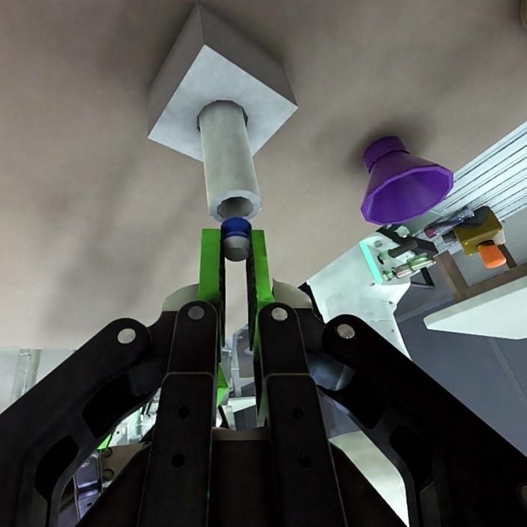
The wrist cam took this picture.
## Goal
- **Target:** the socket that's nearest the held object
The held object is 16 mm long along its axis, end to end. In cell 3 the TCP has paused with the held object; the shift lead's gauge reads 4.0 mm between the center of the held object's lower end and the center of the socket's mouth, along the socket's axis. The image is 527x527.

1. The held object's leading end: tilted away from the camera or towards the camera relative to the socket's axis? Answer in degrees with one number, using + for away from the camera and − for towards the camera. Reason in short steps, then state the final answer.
If it were straight, the held object would be seen about 55° from end-on
It's seen about 48° from end-on
Its rear end leans 55 - 48 = 7° towards the camera, so its leading end points away from the camera
Final answer: +7
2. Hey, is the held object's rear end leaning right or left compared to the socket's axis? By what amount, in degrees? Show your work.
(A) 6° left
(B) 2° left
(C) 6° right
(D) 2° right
Leading end at (236, 223)
10 mm back along its center line: (236, 242)
If it were straight, that would be at (239, 243)
The difference has a component of 2.8 px left
At about 2.5 px/mm, that's 2.8 / 2.5 = 1.1 mm
Its rear end leans asin(1.1 / 10) = 6° that way, so its leading end points right
Final answer: A
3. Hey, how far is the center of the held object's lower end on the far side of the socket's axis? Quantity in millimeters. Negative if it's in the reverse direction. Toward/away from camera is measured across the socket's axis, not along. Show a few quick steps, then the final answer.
Leading end at (236, 223), socket at (235, 208)
Gap along the axis ≈ 4.0 mm
Pushed straight in, it lands at (235, 216)
Its miss has a component of 7.5 px away from the camera
Scale that way ≈ 1.46 px/mm
Offset = 7.5 / 1.46 = 5.1 mm
Final answer: +5.1
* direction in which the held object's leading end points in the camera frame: [-0.02, -0.79, 0.62]
